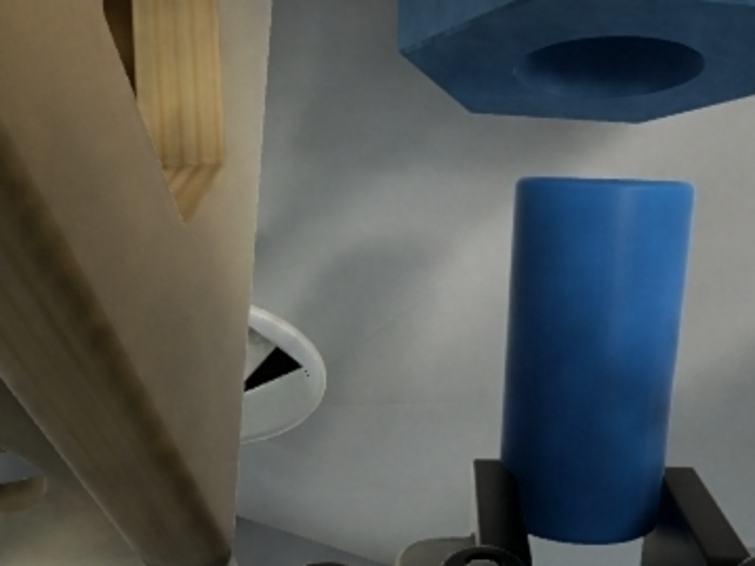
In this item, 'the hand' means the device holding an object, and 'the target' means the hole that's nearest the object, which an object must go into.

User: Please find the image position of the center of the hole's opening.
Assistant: (607, 70)
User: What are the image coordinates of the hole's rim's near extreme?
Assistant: (608, 36)
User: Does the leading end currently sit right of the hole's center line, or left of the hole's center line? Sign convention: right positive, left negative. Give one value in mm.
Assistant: 0.1
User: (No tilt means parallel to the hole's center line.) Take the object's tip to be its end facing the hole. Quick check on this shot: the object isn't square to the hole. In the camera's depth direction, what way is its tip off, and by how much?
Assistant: Toward the camera, 12°
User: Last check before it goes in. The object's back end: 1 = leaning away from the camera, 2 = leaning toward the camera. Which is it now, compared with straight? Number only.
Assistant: 1
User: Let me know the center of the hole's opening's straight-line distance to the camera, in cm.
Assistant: 16.0 cm
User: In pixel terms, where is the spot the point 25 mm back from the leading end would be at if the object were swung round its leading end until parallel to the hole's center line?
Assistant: (599, 337)
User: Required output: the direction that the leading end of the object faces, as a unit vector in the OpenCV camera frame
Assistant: [0.03, -0.95, -0.31]
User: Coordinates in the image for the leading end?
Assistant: (604, 178)
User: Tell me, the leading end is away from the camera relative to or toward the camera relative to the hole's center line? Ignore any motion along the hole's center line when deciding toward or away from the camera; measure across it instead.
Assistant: Away
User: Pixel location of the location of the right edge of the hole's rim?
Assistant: (704, 66)
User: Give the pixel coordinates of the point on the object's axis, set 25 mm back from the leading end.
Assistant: (591, 335)
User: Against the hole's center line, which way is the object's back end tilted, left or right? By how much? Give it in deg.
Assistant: Left, 3 degrees
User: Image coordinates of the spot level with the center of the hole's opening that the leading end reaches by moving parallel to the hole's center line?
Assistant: (608, 74)
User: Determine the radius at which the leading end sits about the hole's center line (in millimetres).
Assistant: 2.3 mm
